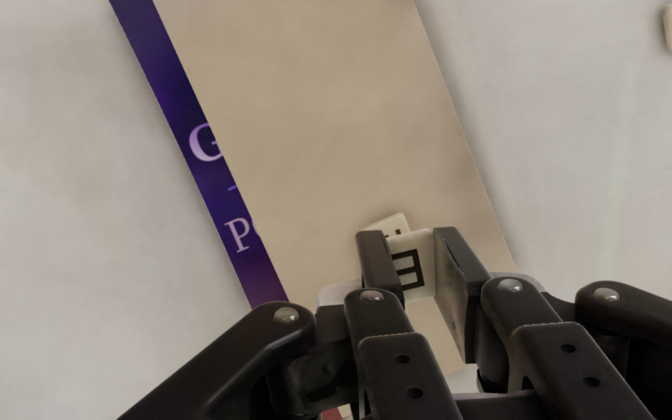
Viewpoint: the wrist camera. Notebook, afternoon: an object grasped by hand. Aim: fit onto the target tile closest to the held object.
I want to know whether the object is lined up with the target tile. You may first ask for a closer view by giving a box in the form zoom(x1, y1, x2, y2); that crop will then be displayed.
zoom(260, 180, 430, 350)
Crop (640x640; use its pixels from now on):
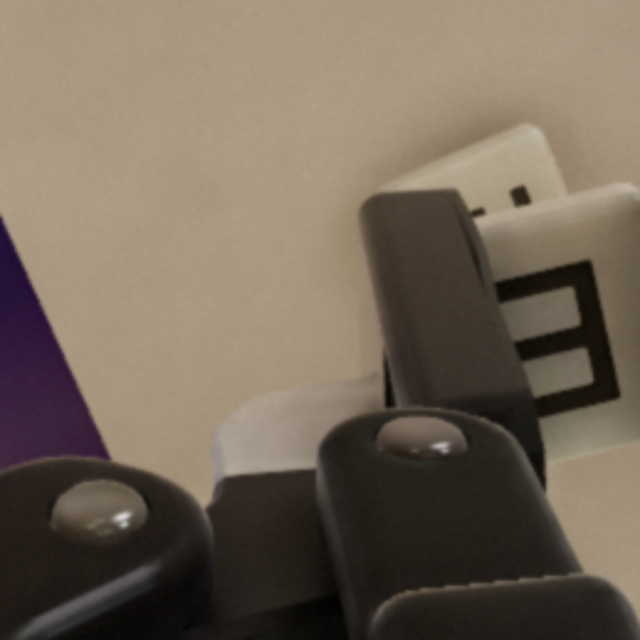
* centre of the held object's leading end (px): (543, 325)
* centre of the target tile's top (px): (489, 244)
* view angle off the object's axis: 16°
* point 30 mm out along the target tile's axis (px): (538, 309)
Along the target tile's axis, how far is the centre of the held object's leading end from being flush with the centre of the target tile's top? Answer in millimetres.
Hard to tell when looking along the axis: about 40 to 65 mm. A look from the side would settle it.
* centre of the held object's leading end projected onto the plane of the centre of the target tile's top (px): (446, 193)
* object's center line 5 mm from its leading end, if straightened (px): (554, 340)
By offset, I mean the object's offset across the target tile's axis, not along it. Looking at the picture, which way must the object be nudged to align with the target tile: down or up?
Down
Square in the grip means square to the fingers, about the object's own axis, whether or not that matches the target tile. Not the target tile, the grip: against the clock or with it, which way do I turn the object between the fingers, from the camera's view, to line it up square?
with
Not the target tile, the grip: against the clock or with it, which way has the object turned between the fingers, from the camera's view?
against
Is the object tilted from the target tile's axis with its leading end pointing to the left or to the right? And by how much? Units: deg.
0°
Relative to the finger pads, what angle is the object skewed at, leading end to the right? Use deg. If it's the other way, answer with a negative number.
0
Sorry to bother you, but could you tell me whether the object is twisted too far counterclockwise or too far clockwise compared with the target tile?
Clockwise
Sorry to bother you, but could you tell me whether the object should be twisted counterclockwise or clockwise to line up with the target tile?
Counterclockwise
